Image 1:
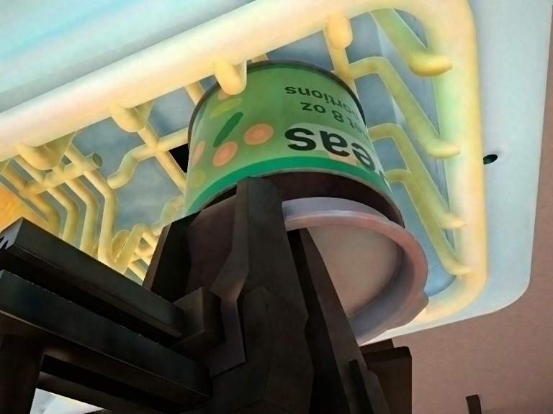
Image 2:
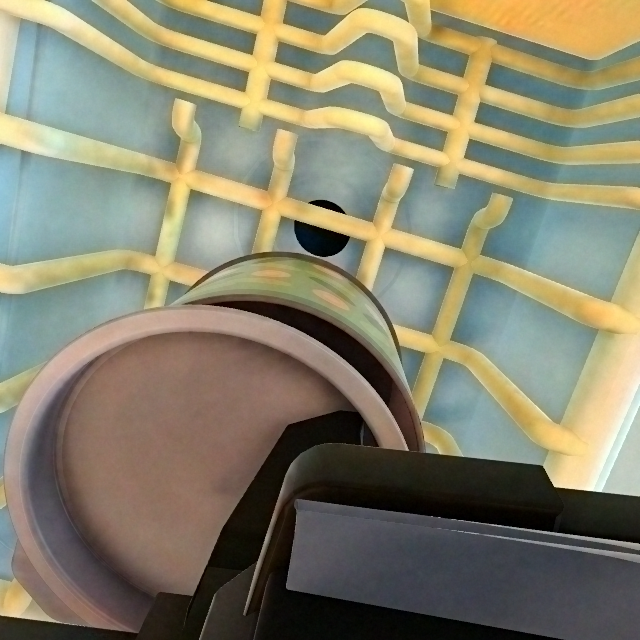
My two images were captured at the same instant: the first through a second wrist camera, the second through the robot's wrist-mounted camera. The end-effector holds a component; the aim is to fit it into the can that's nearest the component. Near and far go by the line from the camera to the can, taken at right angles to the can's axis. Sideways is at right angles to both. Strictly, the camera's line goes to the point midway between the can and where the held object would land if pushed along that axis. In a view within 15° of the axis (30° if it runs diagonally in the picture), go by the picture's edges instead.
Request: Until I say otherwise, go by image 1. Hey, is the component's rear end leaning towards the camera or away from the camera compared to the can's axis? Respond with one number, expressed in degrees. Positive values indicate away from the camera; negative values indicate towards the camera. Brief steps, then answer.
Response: Leading end at (300, 273)
10 mm back along its center line: (308, 302)
If it were straight, that would be at (305, 303)
The difference has a component of 0.2 px towards the camera
At about 2.05 px/mm, that's 0.2 / 2.05 = 0.1 mm
Its rear end leans asin(0.1 / 10) = 1° that way, so its leading end points away from the camera
Final answer: -1
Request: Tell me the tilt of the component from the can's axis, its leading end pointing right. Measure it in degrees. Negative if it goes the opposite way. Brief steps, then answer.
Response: Leading end at (300, 273)
10 mm back along its center line: (308, 302)
If it were straight, that would be at (305, 303)
The difference has a component of 2.7 px right
At about 3.73 px/mm, that's 2.7 / 3.73 = 0.7 mm
Its rear end leans asin(0.7 / 10) = 4° that way, so its leading end points left
Final answer: -4
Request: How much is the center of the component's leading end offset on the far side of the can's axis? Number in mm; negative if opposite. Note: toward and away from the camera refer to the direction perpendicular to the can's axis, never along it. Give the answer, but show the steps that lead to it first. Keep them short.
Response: Image 1: leading end at (300, 273), can at (292, 254)
Image 2: leading end at (221, 472), can at (249, 466)
Let g be the gap along the axis, d the offset away from image 1's camera, and s the offset to the right in image 1
s ≈ 1.5 mm
In image 1 it looks 5.5 mm out along the axis: 0.78 g + 0.63 d - 0.01 s = 5.5
In image 2 it looks -4.3 mm across the axis (right is positive): -0.98 d - 0.2 s = -4.3
Solving: g = 3.8 mm, d = 4.1 mm
Final answer: 4.1
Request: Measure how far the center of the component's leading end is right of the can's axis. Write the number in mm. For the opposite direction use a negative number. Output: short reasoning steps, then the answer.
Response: Leading end at (300, 273), can at (292, 254)
Gap along the axis ≈ 3.8 mm
Pushed straight in, it lands at (299, 262)
Its miss has a component of 5.3 px right
Scale that way ≈ 3.47 px/mm
Offset = 5.3 / 3.47 = 1.5 mm
Final answer: 1.5
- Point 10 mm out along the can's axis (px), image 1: (296, 283)
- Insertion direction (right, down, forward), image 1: [-0.08, -0.70, 0.71]
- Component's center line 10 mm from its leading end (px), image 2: (206, 506)
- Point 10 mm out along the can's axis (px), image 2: (239, 495)
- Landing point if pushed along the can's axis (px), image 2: (225, 462)
